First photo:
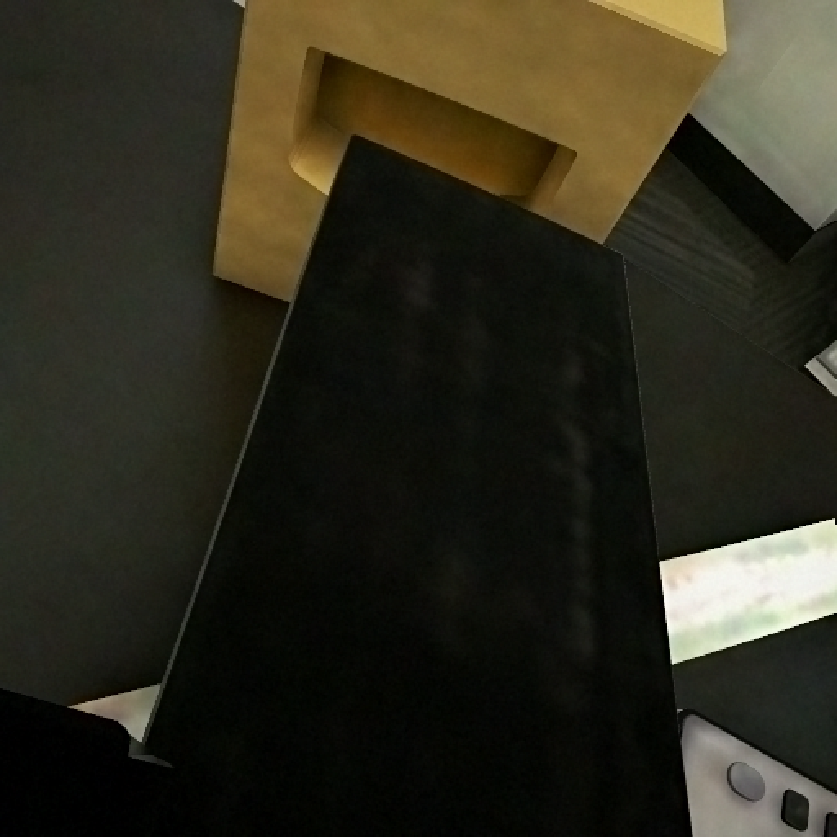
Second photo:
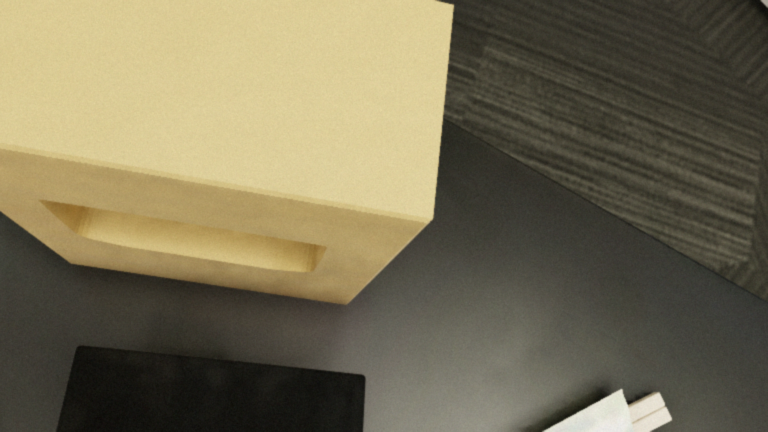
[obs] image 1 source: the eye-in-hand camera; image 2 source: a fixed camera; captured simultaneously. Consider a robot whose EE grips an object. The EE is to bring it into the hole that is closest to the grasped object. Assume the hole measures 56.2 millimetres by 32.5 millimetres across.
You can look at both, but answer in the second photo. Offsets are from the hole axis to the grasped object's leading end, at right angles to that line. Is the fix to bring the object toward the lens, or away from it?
Away from the lens, 4.1 mm.
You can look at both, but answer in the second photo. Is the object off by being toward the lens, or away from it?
Toward the lens, 4.1 mm.
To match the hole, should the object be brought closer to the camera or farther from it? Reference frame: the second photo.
Farther
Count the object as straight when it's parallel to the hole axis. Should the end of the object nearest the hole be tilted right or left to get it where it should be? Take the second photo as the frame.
right
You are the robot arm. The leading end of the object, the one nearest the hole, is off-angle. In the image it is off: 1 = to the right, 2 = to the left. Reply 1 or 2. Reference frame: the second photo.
2
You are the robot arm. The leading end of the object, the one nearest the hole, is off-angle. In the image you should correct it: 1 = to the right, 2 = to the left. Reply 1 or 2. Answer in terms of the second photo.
1
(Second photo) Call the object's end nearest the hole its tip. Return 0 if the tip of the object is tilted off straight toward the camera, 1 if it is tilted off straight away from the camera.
1
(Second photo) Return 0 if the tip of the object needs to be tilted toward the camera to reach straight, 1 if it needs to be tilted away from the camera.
0
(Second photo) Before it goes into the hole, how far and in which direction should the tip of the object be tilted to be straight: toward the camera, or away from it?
7° toward the camera
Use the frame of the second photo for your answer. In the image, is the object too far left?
No
